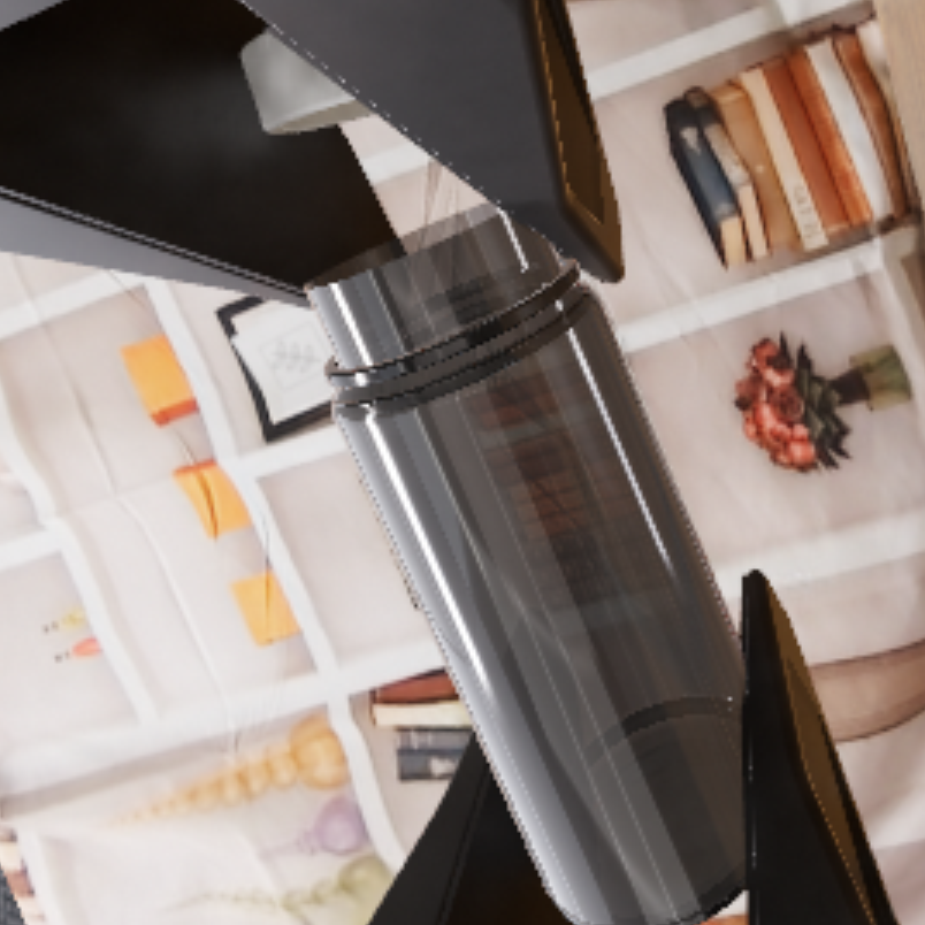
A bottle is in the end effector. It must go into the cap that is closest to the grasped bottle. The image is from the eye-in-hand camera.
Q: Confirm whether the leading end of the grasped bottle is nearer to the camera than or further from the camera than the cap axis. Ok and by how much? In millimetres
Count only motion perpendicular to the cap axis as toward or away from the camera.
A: Can't tell exactly from this view: somewhere between 28.0 mm nearer and 5.0 mm nearer. A closer look or another angle would help.
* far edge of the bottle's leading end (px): [418, 228]
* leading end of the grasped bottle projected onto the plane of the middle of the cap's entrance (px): [377, 97]

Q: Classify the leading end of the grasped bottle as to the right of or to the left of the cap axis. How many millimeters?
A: left, 2.5 mm

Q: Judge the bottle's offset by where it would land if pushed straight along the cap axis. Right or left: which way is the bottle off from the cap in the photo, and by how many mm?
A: Left, 2.5 mm
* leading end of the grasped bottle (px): [420, 237]
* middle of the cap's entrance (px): [398, 99]
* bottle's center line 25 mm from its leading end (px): [496, 415]

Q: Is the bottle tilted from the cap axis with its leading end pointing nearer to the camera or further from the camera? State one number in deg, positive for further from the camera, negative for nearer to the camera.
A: -1

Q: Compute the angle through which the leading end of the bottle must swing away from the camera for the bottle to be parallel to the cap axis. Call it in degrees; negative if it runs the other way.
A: +1

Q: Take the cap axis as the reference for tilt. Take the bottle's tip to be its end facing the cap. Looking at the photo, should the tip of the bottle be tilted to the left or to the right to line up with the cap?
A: To the right.
